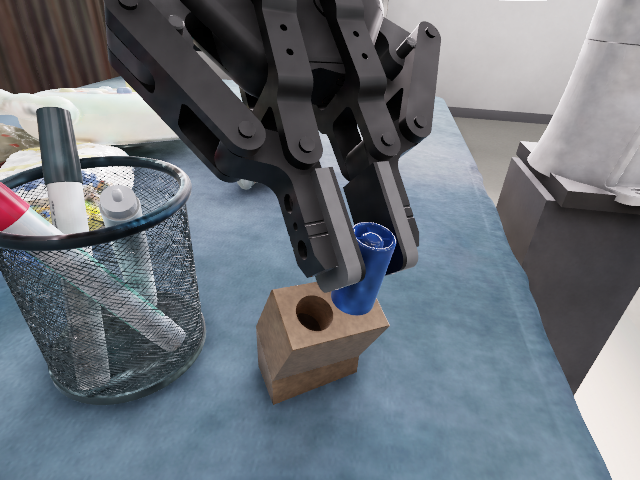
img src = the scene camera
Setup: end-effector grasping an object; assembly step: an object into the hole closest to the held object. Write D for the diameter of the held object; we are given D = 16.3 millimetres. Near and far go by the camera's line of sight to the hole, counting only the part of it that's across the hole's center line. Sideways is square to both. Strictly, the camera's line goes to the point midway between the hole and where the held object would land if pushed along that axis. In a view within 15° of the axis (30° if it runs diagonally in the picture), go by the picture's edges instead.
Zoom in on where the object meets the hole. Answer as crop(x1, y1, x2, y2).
crop(230, 220, 450, 440)
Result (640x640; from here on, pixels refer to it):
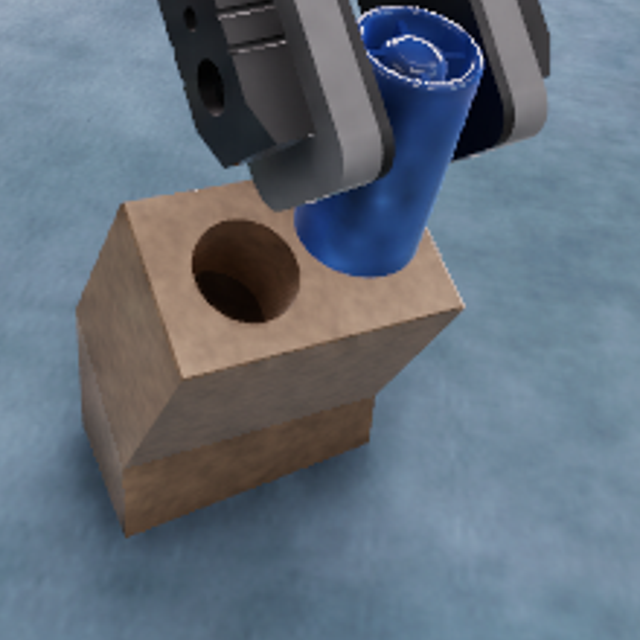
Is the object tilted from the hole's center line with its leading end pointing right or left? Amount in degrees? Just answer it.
right, 13°
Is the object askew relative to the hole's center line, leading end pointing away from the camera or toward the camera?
toward
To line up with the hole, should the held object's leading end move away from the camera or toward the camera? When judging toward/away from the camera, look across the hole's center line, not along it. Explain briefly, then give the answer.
Leading end at (355, 229), hole at (246, 269)
Gap along the axis ≈ 31.8 mm
Pushed straight in, it lands at (276, 332)
Its miss has a component of 32.6 px toward the camera
Scale that way ≈ 5.75 px/mm
Offset = 32.6 / 5.75 = 5.7 mm
=> away
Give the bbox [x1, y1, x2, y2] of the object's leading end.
[293, 184, 417, 279]
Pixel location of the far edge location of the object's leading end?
(380, 194)
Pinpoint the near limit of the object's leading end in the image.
(327, 268)
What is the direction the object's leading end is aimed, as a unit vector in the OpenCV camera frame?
[-0.18, 0.77, 0.61]
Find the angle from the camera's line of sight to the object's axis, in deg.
46°
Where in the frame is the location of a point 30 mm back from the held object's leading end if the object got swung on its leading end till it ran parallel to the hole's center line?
(457, 96)
